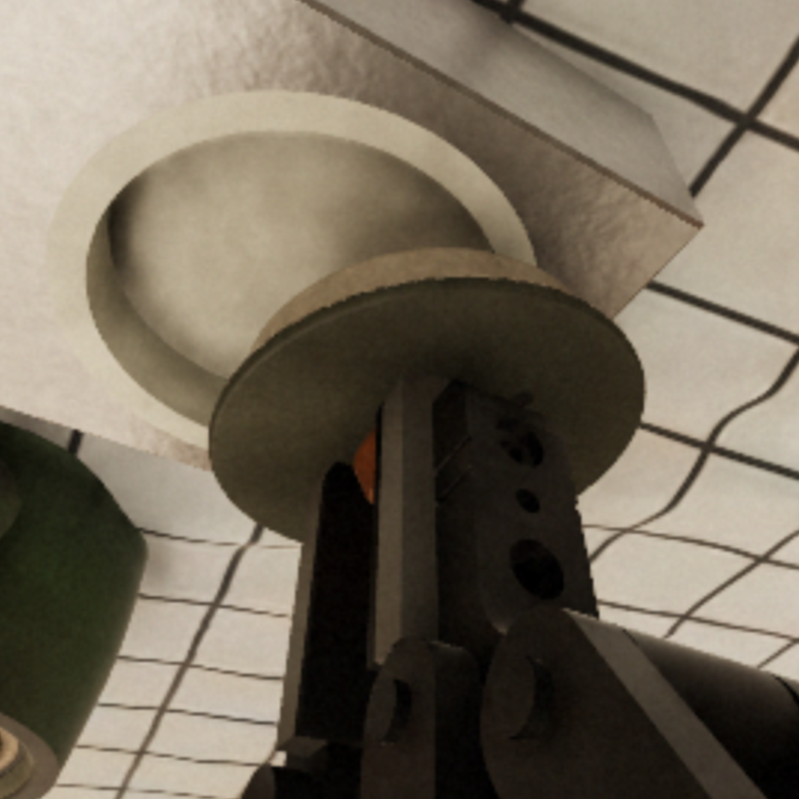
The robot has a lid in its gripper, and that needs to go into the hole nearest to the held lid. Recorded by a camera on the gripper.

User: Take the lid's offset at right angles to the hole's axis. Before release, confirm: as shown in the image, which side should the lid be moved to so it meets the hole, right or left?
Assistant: Left
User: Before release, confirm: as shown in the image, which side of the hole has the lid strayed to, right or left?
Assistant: Right
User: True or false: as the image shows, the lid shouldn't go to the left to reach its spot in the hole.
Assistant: False
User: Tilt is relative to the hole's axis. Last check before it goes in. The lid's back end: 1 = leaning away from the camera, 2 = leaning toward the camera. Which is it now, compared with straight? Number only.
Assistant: 1
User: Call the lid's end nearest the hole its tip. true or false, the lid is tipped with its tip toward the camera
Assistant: true
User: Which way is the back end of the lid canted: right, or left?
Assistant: It's canted right.
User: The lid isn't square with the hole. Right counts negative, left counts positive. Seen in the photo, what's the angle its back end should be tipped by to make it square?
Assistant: 7°
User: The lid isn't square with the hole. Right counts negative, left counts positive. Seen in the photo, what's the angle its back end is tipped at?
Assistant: -7°
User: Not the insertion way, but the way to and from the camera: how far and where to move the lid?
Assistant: 3.5 mm closer to the camera
